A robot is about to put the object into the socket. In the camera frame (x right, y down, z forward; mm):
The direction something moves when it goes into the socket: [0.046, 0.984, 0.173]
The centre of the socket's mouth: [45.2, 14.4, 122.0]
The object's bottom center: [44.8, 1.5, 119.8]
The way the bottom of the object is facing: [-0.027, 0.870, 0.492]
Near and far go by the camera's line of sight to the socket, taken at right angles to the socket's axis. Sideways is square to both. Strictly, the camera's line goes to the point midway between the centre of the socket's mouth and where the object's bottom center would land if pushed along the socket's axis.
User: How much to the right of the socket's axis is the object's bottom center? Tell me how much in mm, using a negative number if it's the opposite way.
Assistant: +0.1
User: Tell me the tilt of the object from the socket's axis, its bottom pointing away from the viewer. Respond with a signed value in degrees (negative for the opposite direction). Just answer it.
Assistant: +17
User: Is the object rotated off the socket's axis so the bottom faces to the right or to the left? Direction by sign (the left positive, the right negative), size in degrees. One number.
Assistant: +10
